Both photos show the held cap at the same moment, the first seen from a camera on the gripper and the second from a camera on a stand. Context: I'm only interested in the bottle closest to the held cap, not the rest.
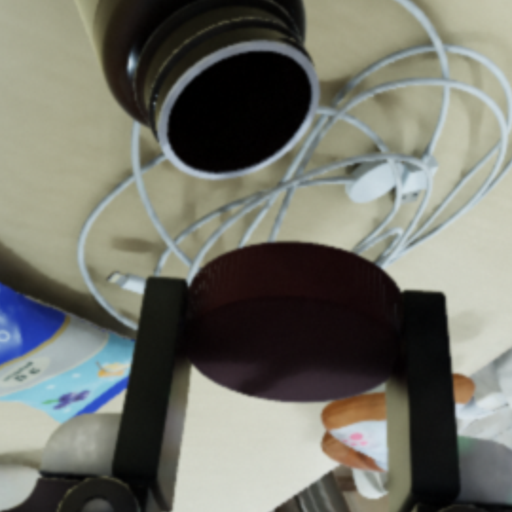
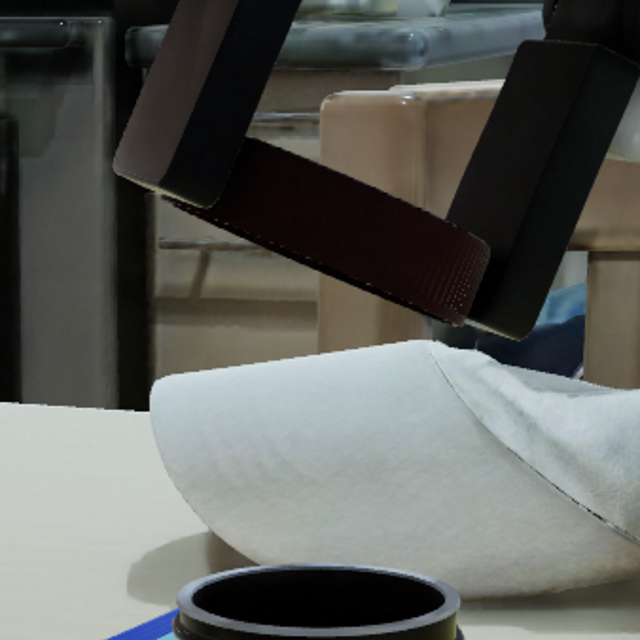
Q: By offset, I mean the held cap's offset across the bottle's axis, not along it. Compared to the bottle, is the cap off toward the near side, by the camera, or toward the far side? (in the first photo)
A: Toward the far side, 10 mm.

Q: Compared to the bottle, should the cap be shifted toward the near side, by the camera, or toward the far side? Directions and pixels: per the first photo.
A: Toward the near side, 10 mm.

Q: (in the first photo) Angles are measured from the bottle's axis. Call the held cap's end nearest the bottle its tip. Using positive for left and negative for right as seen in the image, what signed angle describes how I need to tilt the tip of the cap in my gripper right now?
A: 23°

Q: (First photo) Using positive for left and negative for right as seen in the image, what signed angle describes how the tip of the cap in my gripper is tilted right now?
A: -23°

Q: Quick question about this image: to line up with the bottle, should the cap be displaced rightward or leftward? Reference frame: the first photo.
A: It should be displaced rightward.

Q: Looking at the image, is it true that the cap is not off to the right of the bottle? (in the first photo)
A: Yes

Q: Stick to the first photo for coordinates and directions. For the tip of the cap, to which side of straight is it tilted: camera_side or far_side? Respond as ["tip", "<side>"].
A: ["tip", "far_side"]

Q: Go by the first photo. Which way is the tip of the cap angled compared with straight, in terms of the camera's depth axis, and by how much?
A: Away from the camera, 9°

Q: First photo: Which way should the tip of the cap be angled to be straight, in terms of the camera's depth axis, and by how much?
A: Toward the camera, 9°
